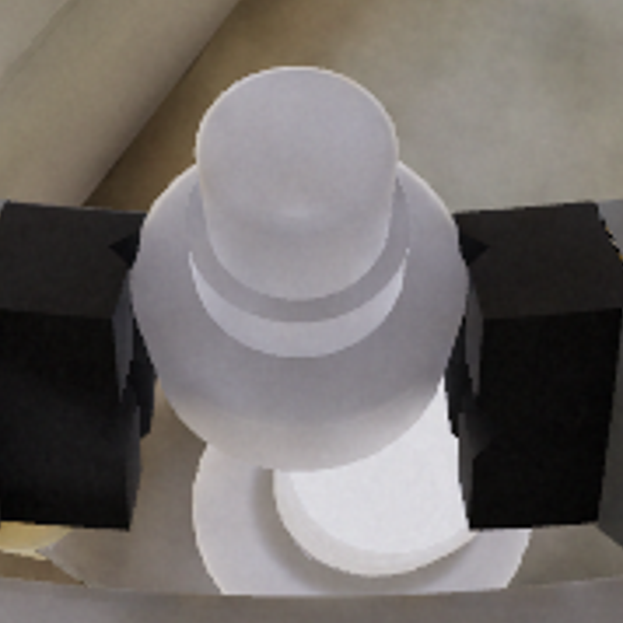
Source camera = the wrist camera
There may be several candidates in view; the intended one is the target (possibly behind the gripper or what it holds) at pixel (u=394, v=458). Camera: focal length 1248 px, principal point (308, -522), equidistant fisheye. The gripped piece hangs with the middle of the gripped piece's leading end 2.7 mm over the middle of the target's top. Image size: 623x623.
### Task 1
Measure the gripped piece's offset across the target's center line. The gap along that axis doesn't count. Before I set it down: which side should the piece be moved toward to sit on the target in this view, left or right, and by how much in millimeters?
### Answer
Right, 6.9 millimeters
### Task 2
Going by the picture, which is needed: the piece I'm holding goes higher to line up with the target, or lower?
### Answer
lower
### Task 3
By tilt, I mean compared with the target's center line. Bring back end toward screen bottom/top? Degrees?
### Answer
Toward screen bottom, 6°
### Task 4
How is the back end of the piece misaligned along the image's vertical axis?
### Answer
Tilted up
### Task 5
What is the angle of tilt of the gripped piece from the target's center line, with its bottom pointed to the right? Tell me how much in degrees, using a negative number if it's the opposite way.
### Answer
0
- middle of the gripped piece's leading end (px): (300, 337)
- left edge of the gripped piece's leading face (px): (151, 333)
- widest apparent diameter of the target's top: 225 px
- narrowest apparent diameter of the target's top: 199 px
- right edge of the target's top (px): (507, 452)
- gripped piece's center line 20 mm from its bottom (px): (298, 240)
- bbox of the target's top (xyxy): [282, 358, 506, 560]
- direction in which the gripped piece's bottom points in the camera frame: [0.00, 0.84, 0.54]
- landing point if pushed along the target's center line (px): (300, 343)
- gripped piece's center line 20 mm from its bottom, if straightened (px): (300, 273)
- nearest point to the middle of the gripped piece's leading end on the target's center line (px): (397, 454)
